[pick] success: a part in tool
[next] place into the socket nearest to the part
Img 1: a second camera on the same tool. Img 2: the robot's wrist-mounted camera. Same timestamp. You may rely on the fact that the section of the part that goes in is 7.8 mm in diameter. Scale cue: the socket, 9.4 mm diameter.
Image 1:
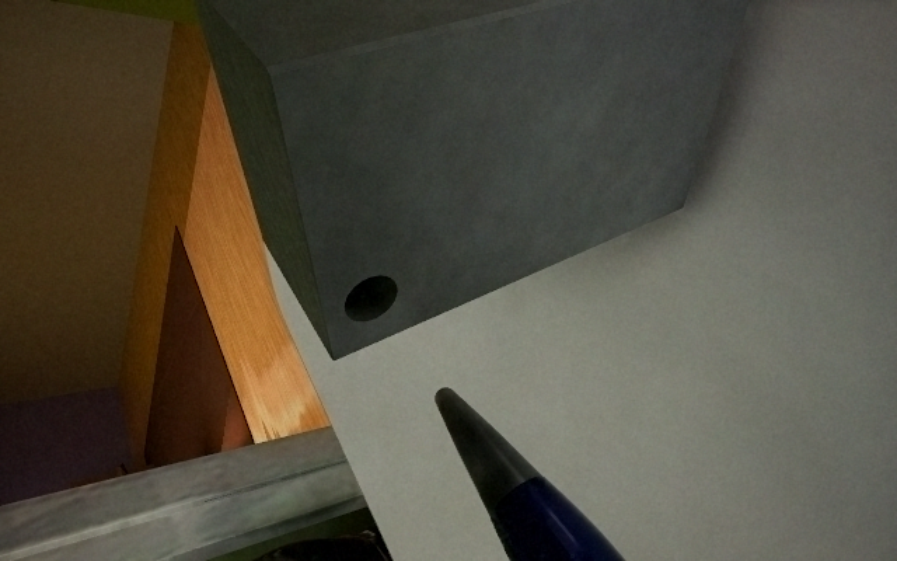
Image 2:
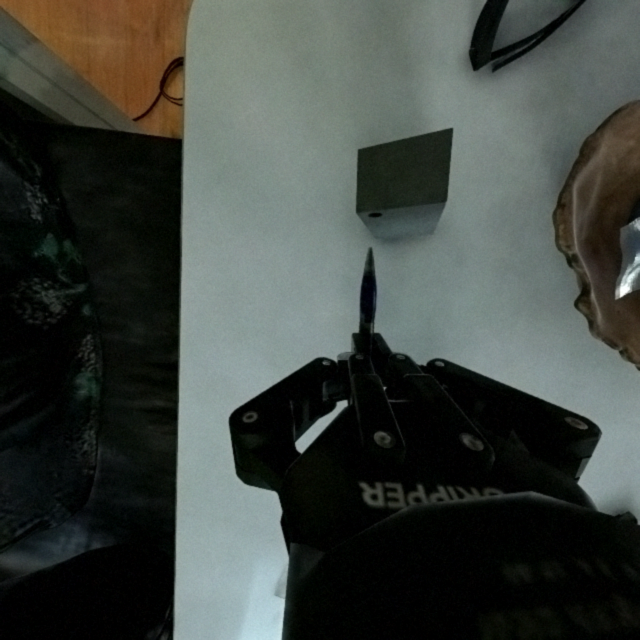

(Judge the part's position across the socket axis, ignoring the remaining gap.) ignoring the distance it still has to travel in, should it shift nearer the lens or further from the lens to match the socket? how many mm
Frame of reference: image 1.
nearer the lens, 3 mm
